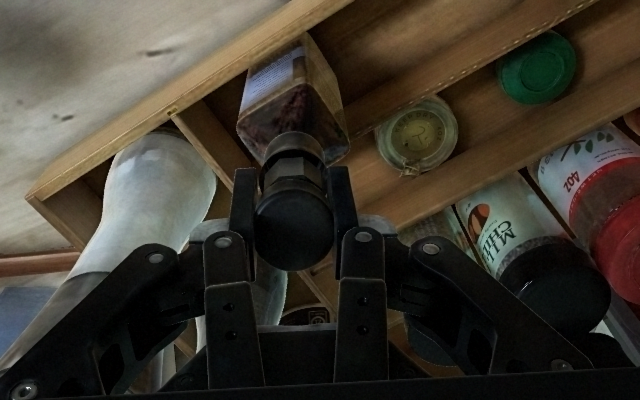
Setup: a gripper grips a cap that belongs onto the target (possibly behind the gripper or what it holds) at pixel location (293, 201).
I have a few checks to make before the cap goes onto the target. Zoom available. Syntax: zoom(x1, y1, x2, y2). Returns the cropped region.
zoom(230, 170, 360, 300)
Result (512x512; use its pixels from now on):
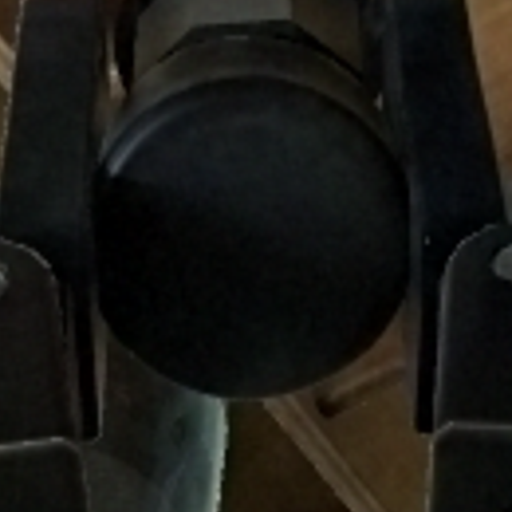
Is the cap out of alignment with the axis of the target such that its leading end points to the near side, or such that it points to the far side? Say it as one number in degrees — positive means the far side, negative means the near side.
15.6
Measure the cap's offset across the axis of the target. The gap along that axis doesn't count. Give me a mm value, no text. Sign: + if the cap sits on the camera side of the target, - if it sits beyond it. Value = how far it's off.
-2.6
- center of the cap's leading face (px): (248,182)
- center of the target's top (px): (251,123)
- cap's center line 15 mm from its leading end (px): (250,233)
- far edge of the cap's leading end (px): (248,326)
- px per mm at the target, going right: 11.2
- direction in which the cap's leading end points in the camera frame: [-0.06, -0.25, 0.97]
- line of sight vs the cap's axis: 16.0 degrees
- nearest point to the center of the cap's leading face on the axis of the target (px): (251,157)
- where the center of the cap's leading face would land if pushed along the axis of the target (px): (248,148)
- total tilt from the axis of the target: 15.6 degrees
